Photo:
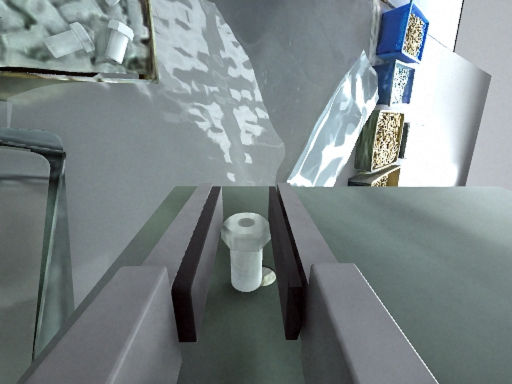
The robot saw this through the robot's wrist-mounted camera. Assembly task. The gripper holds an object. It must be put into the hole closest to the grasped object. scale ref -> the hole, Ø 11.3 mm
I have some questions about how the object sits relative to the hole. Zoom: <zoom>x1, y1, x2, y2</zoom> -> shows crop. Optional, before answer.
<zoom>160, 180, 310, 330</zoom>
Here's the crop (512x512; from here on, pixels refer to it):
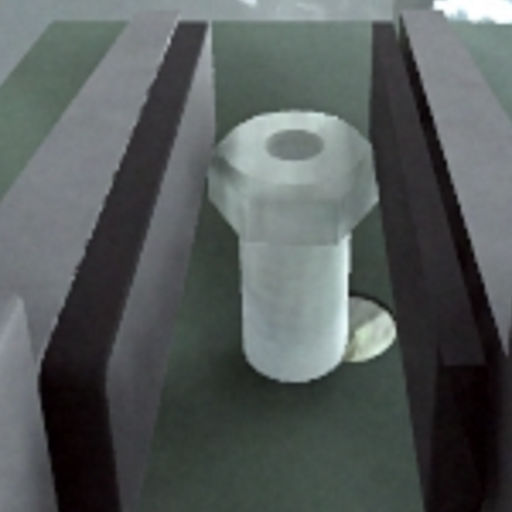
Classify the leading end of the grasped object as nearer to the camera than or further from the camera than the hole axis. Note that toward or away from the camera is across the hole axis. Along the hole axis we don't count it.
Nearer
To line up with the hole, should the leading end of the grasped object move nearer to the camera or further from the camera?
Further
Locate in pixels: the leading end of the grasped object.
(295, 346)
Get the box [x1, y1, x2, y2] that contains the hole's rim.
[297, 291, 396, 362]
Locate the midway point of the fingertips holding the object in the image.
(290, 76)
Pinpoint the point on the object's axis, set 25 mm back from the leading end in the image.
(294, 144)
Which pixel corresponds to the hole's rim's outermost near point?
(348, 362)
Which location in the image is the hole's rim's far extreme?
(345, 291)
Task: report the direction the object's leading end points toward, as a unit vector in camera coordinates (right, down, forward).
[-0.01, 0.92, 0.40]
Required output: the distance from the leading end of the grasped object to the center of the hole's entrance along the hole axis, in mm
1.9 mm
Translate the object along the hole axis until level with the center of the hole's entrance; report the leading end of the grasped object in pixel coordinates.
(295, 360)
